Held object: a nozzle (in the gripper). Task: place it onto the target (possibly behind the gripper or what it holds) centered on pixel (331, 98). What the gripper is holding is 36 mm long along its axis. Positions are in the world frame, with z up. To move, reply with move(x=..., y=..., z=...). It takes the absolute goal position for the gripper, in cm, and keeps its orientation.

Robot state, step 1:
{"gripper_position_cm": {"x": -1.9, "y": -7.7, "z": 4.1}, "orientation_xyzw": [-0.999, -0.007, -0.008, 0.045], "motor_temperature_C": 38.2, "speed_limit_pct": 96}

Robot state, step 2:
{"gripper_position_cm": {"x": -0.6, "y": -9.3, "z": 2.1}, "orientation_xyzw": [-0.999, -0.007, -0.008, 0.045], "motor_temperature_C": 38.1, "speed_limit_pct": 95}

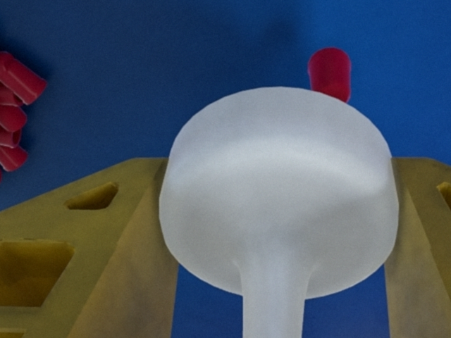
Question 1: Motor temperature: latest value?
38.1 C
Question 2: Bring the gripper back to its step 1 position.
move(x=-1.9, y=-7.7, z=4.1)
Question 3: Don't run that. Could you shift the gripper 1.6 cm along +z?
move(x=-0.6, y=-9.3, z=3.7)
